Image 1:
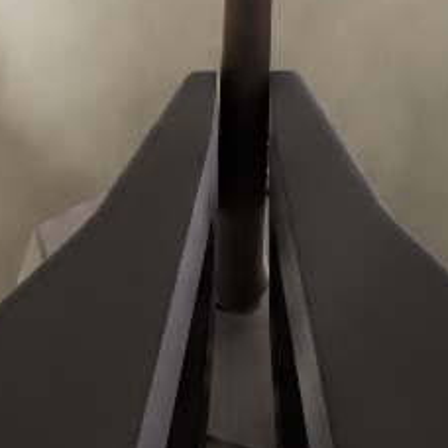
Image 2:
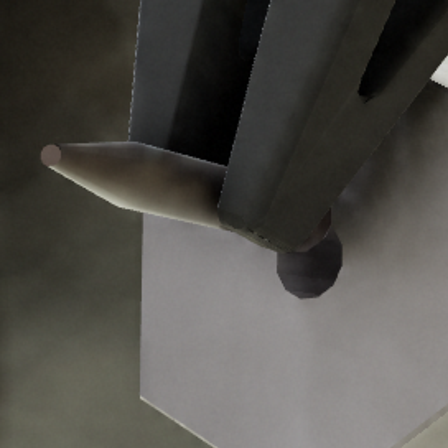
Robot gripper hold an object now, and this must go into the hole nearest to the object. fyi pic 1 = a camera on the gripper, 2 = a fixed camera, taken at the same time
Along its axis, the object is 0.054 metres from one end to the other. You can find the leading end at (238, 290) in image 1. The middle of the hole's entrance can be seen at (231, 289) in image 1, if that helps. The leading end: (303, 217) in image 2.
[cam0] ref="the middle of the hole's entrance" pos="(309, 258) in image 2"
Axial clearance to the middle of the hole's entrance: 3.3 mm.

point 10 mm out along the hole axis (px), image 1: (257, 220)
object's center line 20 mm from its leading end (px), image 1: (243, 144)
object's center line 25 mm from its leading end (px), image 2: (205, 192)
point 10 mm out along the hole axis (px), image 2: (247, 249)
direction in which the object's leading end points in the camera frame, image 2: [0.18, 0.19, 0.97]
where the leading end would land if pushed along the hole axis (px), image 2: (322, 221)
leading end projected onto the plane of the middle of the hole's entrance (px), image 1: (230, 313)

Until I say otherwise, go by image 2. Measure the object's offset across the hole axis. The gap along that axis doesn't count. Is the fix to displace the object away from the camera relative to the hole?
Yes

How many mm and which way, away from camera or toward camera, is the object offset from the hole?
0.7 mm toward the camera.

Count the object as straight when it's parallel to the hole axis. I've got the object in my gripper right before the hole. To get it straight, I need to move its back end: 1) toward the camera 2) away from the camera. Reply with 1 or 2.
2

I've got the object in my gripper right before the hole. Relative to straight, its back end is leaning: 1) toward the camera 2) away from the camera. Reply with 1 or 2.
1

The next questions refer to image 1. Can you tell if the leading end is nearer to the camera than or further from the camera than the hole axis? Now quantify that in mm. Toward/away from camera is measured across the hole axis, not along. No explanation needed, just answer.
3.9 mm nearer

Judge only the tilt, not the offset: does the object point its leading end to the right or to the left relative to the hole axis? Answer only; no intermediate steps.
right

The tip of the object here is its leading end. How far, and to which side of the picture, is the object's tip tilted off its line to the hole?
14.4° to the right
